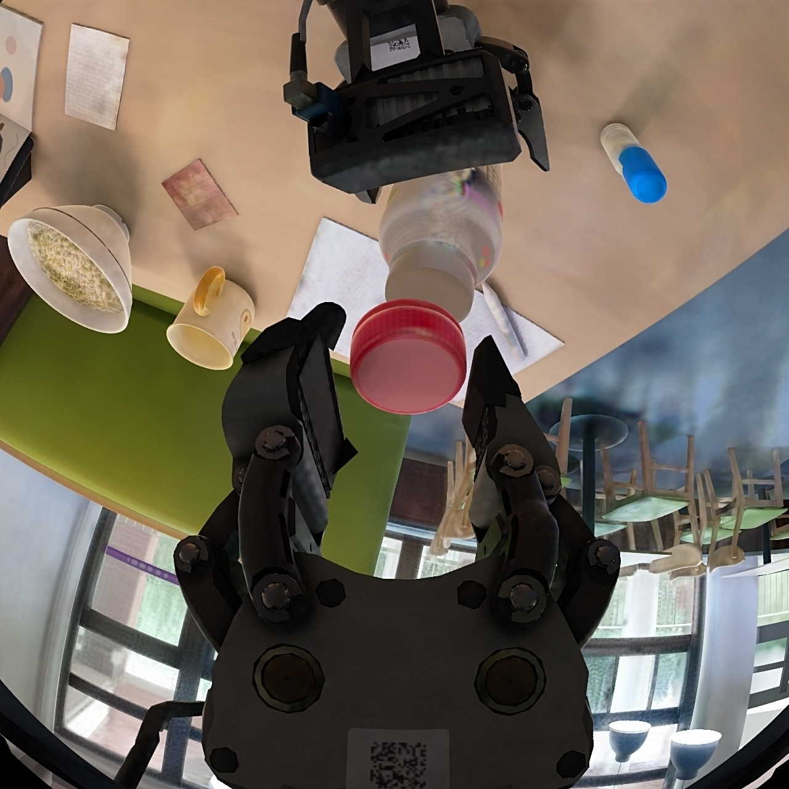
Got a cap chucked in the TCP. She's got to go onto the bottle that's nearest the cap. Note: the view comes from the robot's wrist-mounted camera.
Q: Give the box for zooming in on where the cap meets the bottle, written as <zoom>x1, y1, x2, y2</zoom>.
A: <zoom>250, 140, 520, 410</zoom>
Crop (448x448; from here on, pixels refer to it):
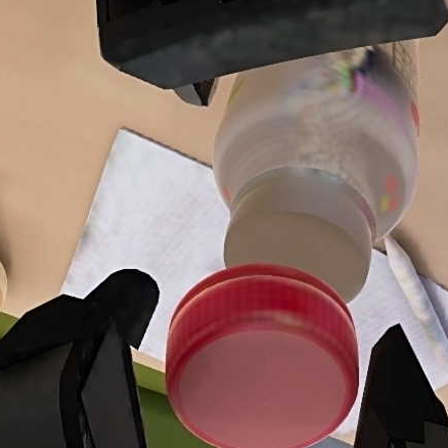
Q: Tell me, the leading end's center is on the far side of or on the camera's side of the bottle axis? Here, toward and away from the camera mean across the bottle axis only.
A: camera's side
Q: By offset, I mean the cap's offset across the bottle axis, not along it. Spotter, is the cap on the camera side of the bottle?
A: Yes
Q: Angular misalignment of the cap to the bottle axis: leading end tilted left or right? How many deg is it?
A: left, 8°
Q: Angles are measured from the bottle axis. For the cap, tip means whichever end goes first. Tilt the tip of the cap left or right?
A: Right
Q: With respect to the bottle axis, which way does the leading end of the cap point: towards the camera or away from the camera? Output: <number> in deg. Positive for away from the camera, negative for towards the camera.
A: 15
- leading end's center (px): [262, 341]
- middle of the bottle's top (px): [294, 266]
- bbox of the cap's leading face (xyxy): [169, 261, 355, 407]
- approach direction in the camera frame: [0.20, -0.85, 0.49]
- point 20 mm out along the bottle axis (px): [282, 326]
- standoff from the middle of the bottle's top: 29.2 mm
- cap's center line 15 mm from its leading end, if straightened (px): [249, 397]
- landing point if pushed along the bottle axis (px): [282, 249]
